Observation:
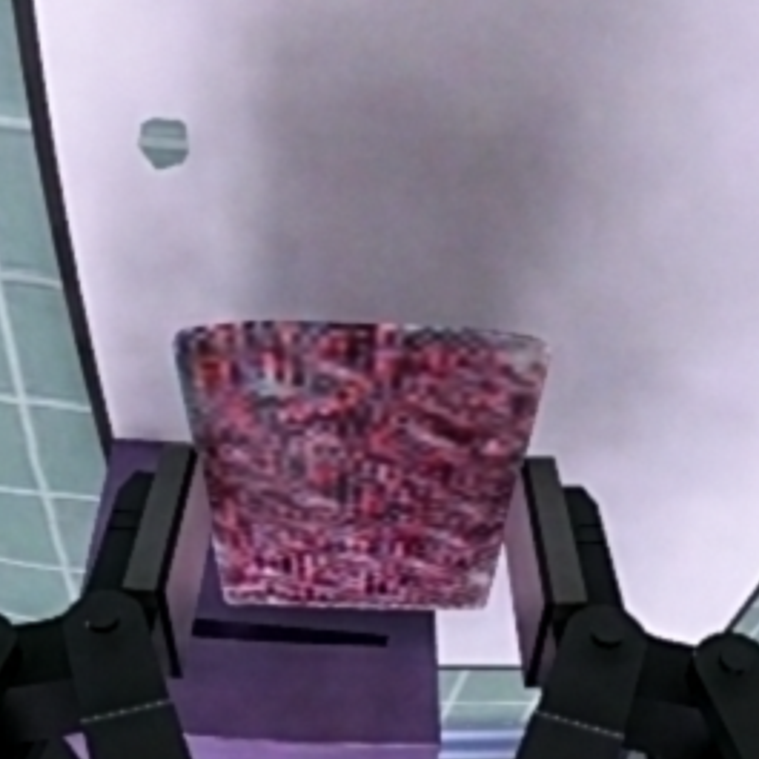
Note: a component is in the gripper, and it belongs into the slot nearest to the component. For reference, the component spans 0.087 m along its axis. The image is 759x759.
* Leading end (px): (355, 606)
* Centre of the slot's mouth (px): (260, 631)
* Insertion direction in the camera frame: [-0.07, 0.76, 0.65]
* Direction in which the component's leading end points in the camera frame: [-0.06, 0.76, 0.65]
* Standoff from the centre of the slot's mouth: 19 mm
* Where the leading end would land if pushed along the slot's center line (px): (354, 643)
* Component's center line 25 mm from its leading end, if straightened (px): (358, 548)
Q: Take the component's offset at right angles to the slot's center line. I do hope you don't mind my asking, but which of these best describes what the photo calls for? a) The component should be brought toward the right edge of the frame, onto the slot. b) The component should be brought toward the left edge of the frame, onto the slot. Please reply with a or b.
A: b
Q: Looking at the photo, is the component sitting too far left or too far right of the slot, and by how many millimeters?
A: Too far right, 22 mm
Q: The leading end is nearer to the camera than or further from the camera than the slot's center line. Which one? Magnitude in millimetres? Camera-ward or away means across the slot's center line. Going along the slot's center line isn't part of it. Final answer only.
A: 4 mm nearer
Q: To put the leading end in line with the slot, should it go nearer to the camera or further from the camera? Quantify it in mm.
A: 4 mm further
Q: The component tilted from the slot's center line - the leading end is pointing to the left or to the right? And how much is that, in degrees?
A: 0.7 degrees right
